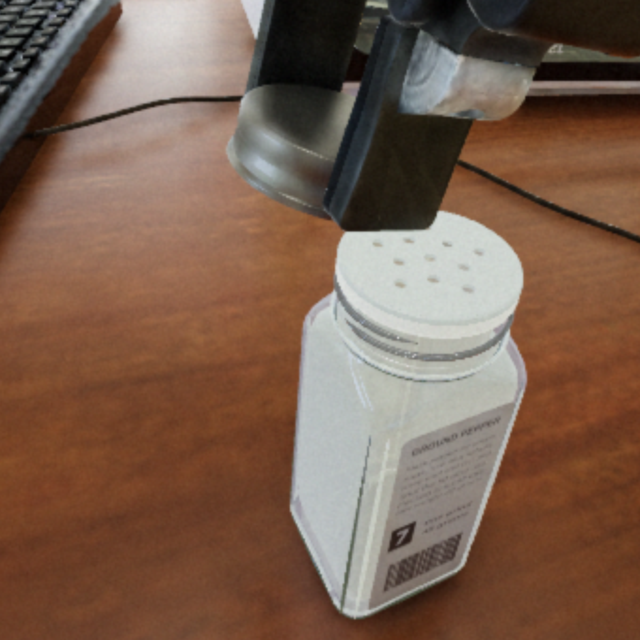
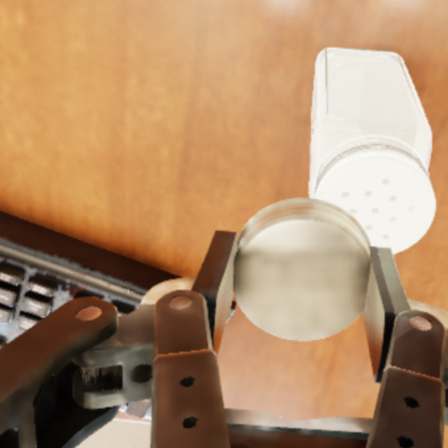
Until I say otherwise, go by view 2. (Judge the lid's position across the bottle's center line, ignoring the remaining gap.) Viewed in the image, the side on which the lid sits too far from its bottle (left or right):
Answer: Left
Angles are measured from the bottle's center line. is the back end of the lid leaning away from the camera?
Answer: no
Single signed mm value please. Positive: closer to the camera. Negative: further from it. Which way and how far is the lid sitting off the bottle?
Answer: -11
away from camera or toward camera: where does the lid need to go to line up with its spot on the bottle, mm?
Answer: toward camera, 11 mm
